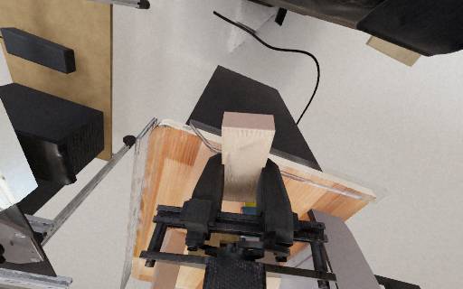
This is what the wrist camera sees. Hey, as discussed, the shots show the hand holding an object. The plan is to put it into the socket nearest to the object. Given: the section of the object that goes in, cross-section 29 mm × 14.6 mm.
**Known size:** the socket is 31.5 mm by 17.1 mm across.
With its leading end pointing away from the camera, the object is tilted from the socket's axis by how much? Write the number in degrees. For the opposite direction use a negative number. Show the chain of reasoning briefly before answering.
If it were straight, the object would be seen about 29° from end-on
It's seen about 27° from end-on
Its rear end leans 29 - 27 = 2° closer to the camera, so its leading end points farther from the camera
Answer: 2
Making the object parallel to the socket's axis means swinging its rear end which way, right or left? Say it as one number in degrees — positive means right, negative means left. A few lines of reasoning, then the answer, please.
Leading end at (238, 195)
50 mm back along its center line: (242, 162)
If it were straight, that would be at (241, 161)
The difference has a component of 1.0 px right
At about 1.37 px/mm, that's 1.0 / 1.37 = 0.7 mm
Its rear end leans asin(0.7 / 50) = 1° that way, so its leading end points left
Answer: -1
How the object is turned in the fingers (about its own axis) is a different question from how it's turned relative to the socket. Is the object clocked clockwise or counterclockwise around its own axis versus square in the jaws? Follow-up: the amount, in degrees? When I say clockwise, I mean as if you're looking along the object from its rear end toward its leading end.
counterclockwise, 1°
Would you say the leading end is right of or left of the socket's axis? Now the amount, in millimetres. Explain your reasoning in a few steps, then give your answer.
Leading end at (238, 195), socket at (232, 248)
Gap along the axis ≈ 90.8 mm
Pushed straight in, it lands at (235, 229)
Its miss has a component of 2.6 px right
Scale that way ≈ 0.8 px/mm
Offset = 2.6 / 0.8 = 3.2 mm
Answer: right, 3.2 mm
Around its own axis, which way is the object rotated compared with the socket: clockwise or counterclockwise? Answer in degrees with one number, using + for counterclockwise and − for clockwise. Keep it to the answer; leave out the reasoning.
-1
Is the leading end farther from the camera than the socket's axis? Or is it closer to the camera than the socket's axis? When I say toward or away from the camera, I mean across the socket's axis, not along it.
farther
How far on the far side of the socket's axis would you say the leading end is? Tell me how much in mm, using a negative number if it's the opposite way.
21.7
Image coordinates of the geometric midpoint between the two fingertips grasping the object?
(242, 164)
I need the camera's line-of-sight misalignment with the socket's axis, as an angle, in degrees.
14°
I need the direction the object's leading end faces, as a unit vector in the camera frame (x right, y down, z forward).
[-0.02, 0.68, 0.73]
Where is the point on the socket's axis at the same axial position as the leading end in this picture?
(233, 217)
